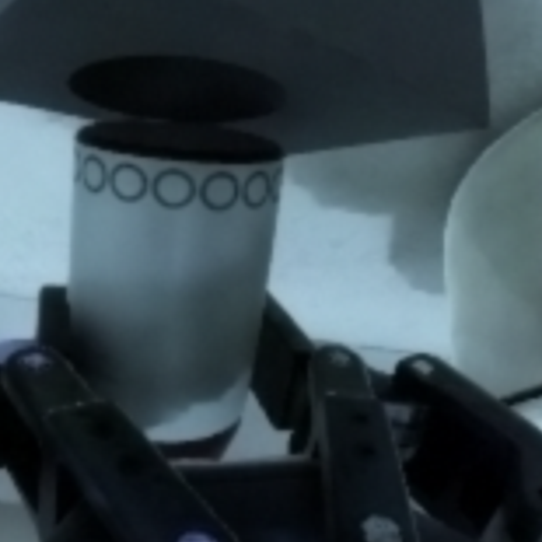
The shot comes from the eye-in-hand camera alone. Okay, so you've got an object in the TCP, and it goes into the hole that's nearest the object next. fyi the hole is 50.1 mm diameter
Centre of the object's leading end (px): (180, 133)
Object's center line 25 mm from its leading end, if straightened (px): (172, 243)
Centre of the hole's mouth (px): (177, 93)
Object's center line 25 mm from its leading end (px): (171, 238)
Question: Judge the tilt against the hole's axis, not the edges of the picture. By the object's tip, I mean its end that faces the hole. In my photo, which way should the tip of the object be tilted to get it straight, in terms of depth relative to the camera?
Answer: Away from the camera
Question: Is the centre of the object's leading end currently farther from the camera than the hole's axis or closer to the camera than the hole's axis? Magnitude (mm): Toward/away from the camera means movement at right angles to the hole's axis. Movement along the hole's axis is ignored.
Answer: Unclear from this view: probably between 6 mm closer and 6 mm farther. I'd look again from closer, or from another side.
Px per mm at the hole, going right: 4.4
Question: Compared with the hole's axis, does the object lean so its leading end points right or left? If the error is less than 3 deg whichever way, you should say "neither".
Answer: neither
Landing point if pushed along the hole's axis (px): (182, 97)
